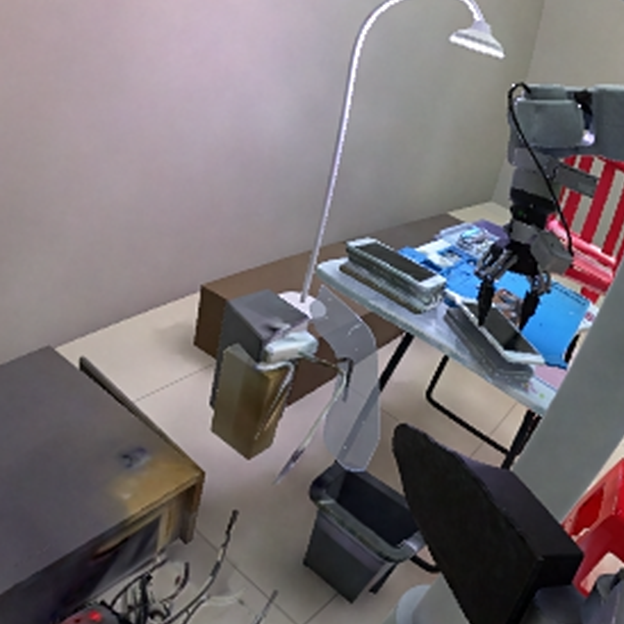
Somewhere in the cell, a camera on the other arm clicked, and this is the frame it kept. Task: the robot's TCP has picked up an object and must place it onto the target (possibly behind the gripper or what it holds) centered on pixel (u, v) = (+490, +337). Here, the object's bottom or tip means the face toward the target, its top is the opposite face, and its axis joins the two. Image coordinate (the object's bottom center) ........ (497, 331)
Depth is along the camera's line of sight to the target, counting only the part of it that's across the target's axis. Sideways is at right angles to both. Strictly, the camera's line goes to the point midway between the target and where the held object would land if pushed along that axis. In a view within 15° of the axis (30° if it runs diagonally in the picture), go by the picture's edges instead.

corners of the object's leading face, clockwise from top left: (451, 299), (489, 305), (545, 366), (506, 362)
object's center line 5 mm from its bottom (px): (499, 328)
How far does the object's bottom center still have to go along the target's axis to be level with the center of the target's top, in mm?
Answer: Unclear at this size: roughly 0 to 60 mm. A closer look would settle it.
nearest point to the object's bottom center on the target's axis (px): (494, 329)
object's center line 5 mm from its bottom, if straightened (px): (499, 328)
